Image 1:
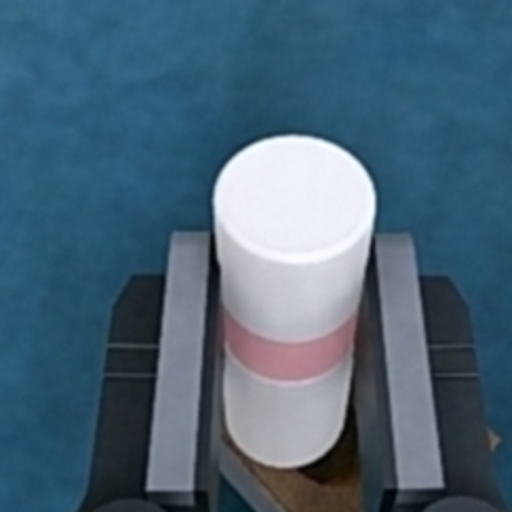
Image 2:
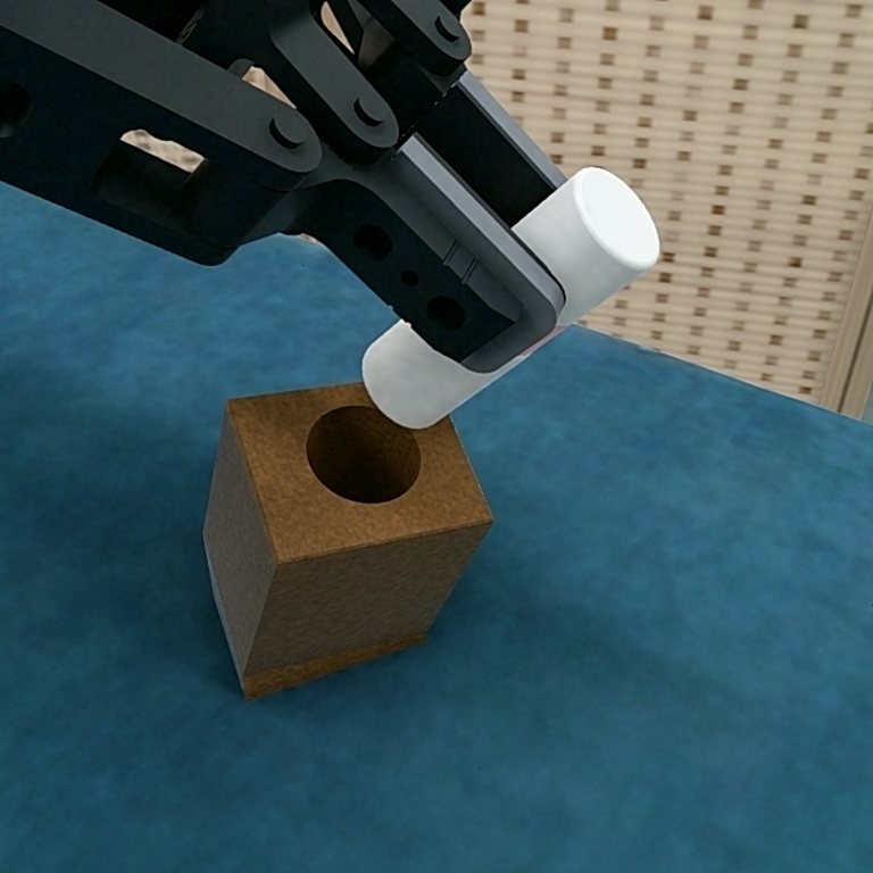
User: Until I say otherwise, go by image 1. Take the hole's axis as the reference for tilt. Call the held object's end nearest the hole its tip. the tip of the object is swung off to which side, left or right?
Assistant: right
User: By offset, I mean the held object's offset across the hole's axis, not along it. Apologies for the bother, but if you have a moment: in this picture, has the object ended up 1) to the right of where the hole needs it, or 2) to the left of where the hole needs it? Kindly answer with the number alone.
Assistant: 2
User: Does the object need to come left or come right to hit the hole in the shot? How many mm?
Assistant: Right, 11.6 mm
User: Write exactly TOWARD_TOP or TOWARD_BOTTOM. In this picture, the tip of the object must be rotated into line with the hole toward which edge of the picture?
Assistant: TOWARD_TOP
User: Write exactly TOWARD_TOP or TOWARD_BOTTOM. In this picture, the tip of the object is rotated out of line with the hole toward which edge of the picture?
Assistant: TOWARD_BOTTOM
